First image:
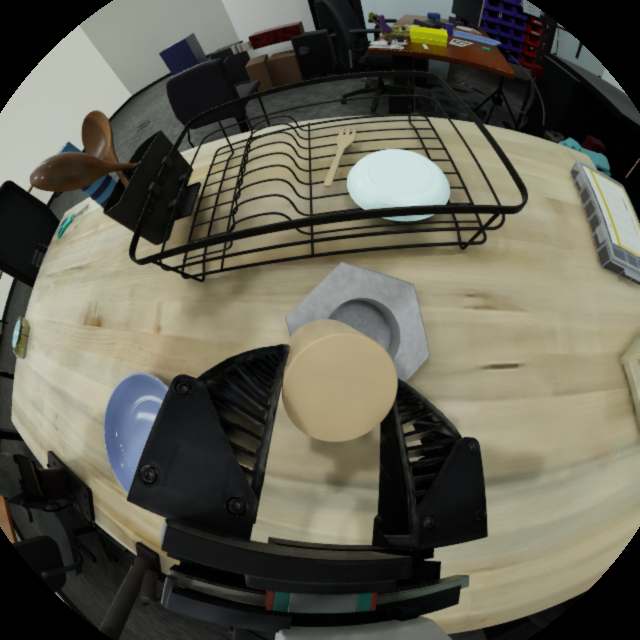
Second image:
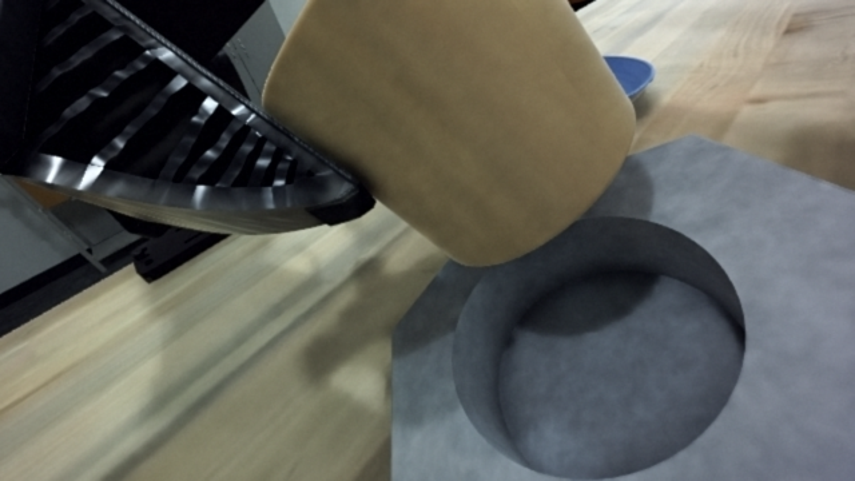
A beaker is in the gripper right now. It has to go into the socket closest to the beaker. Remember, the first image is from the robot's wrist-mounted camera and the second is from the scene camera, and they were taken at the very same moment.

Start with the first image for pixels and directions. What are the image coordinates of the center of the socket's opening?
(362, 338)

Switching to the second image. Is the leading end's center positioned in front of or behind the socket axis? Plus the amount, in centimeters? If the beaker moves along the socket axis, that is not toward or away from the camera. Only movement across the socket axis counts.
3.07 cm behind

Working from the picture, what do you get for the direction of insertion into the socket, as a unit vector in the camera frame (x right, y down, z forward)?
[0.63, 0.62, 0.47]

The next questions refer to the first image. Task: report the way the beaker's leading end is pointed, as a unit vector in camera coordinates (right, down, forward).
[-0.13, -0.11, 0.98]

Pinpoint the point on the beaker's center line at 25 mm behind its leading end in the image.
(331, 372)

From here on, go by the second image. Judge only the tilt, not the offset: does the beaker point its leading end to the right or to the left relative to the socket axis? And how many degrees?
7° right

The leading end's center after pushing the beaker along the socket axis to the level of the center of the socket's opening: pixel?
(552, 221)

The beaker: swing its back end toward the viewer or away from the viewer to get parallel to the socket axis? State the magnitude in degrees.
1° toward

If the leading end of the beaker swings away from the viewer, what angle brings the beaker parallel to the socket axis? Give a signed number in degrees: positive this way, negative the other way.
1

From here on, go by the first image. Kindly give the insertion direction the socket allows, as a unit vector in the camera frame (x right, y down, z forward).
[-0.06, -0.02, 1.00]

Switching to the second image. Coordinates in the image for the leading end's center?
(521, 177)

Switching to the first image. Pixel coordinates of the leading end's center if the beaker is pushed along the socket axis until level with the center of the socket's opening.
(322, 356)

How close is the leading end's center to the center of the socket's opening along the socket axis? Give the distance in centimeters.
1.85 cm

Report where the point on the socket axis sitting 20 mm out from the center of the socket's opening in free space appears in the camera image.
(369, 340)

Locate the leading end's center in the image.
(324, 361)

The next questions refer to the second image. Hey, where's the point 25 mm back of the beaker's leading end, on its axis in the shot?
(458, 110)

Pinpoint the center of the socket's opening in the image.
(560, 318)

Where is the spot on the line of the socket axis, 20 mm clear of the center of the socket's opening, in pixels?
(516, 267)

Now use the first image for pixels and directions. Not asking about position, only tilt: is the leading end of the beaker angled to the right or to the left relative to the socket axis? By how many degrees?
4° left

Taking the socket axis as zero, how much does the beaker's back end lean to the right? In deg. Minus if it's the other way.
4
